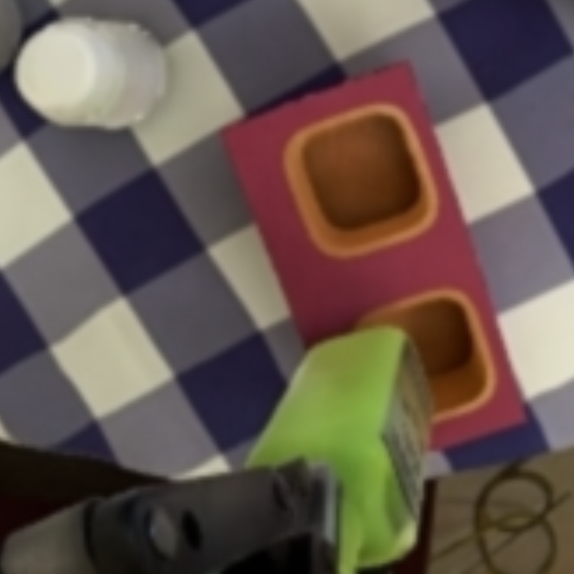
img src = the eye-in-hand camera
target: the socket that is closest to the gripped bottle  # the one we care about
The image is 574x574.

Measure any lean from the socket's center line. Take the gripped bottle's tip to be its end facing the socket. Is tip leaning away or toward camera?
toward
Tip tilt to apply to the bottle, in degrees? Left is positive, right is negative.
+8°
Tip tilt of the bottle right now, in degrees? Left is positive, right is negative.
-8°
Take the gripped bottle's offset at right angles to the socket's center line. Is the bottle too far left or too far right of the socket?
left
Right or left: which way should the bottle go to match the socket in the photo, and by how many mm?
Right, 19.9 mm
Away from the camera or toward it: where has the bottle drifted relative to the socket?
Away from it
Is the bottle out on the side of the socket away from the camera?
Yes
